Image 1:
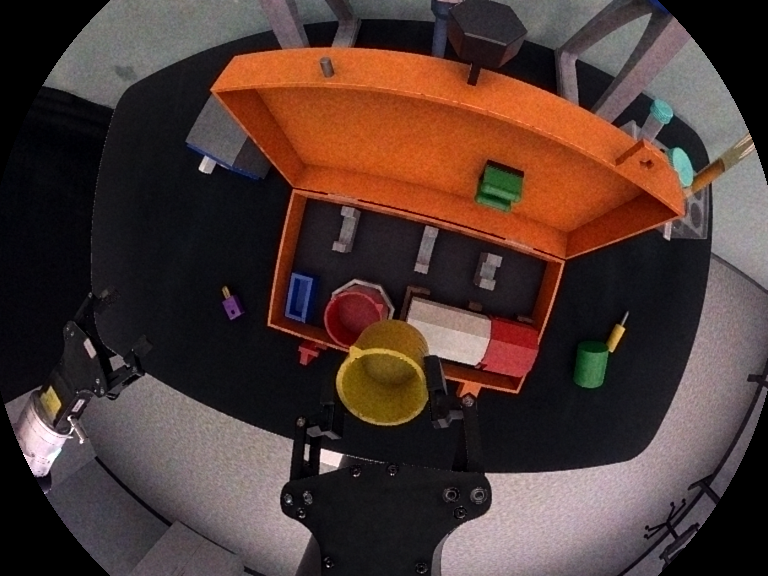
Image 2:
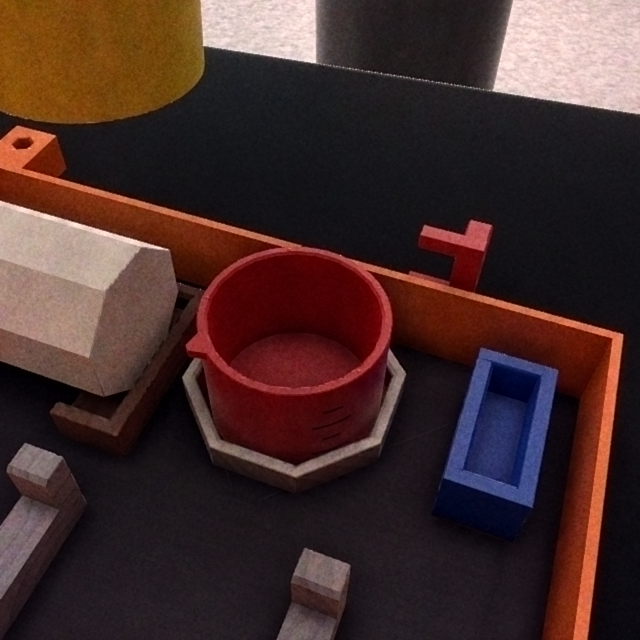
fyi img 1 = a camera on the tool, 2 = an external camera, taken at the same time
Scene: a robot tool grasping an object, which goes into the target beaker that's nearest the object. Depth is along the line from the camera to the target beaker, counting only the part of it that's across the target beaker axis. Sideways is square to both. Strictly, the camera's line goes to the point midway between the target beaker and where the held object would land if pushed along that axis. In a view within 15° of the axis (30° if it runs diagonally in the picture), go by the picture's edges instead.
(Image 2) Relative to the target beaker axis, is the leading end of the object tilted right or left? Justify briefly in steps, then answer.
Leading end at (89, 65)
10 mm back along its center line: (80, 18)
If it were straight, that would be at (78, 19)
The difference has a component of 2.6 px right
At about 5.14 px/mm, that's 2.6 / 5.14 = 0.5 mm
Its back end leans asin(0.5 / 10) = 3° that way, so its leading end points left
Final answer: left
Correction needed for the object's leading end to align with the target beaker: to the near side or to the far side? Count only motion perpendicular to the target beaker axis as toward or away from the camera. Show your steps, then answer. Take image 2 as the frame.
Image 2: leading end at (89, 65), target beaker at (295, 313)
Image 1: leading end at (392, 353), target beaker at (352, 321)
Let g be the gap along the axis, d the offset away from image 2's camera, and s the offset to the right in image 2
s ≈ -41.1 mm
In image 2 it looks 52.9 mm out along the axis: 0.65 g + 0.75 d + 0.12 s = 52.9
In image 1 it looks 33.1 mm across the axis (right is positive): 0.85 d - 0.53 s = 33.1
Solving: g = 73.6 mm, d = 13.3 mm
Final answer: near side
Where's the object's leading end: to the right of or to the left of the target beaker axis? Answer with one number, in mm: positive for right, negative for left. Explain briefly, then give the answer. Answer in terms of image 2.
Leading end at (89, 65), target beaker at (295, 313)
Gap along the axis ≈ 72.9 mm
Pushed straight in, it lands at (147, 297)
Its miss has a component of 143.7 px left
Scale that way ≈ 3.5 px/mm
Offset = 143.7 / 3.5 = 41.1 mm
Final answer: -41.1
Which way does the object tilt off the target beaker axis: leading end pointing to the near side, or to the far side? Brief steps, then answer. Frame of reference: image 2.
Leading end at (89, 65)
10 mm back along its center line: (80, 18)
If it were straight, that would be at (78, 19)
The difference has a component of 1.4 px to the far side
At about 2.38 px/mm, that's 1.4 / 2.38 = 0.6 mm
Its back end leans asin(0.6 / 10) = 3° that way, so its leading end points to the near side
Final answer: near side
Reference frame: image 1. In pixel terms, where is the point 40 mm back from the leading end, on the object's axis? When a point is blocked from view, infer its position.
(382, 387)
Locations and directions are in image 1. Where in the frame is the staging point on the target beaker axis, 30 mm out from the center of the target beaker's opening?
(344, 330)
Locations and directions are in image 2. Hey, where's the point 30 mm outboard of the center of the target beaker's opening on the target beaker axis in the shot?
(294, 236)
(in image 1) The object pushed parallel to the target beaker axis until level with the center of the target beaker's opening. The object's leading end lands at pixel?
(399, 323)
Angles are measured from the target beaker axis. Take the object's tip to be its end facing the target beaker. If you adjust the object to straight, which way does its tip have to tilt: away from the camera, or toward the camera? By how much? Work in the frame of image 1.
Away from the camera, 4 degrees
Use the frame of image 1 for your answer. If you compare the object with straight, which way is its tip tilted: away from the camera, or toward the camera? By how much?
Toward the camera, 4 degrees
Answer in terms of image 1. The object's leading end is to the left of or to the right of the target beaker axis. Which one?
right
